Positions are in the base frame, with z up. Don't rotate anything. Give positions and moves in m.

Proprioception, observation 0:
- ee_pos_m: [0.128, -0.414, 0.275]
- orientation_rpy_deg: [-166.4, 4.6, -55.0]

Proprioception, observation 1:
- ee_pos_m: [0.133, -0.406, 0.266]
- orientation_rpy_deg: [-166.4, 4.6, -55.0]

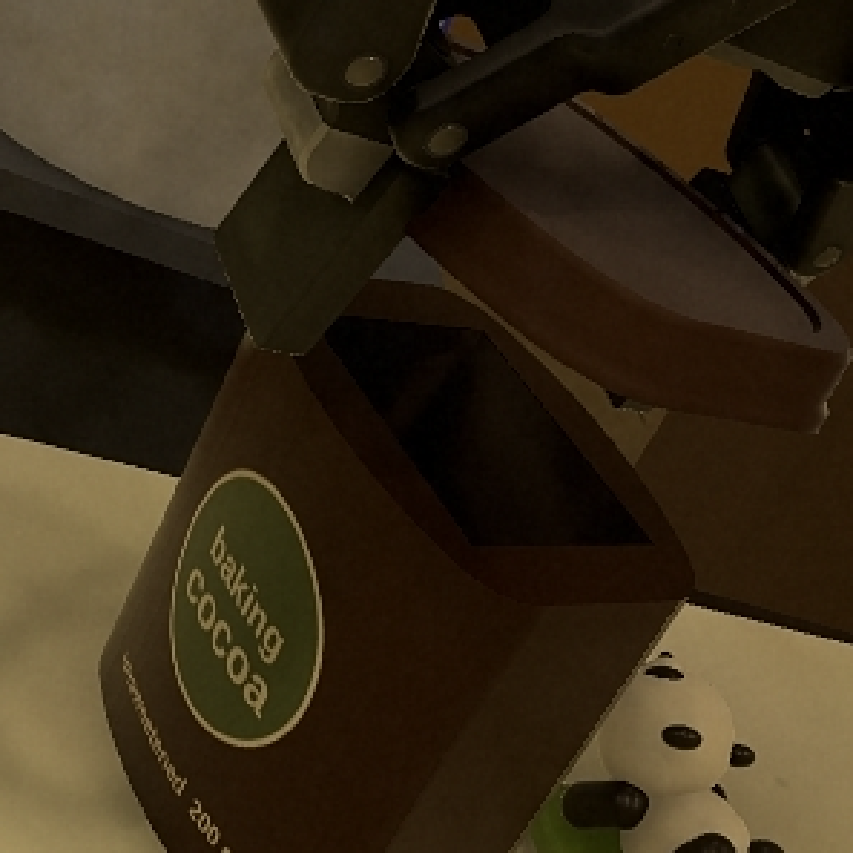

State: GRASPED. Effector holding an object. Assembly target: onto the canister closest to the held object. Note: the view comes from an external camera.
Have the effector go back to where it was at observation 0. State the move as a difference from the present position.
[-0.005, -0.008, 0.009]
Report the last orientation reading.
[-166.4, 4.6, -55.0]
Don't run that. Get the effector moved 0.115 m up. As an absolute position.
[0.133, -0.406, 0.381]
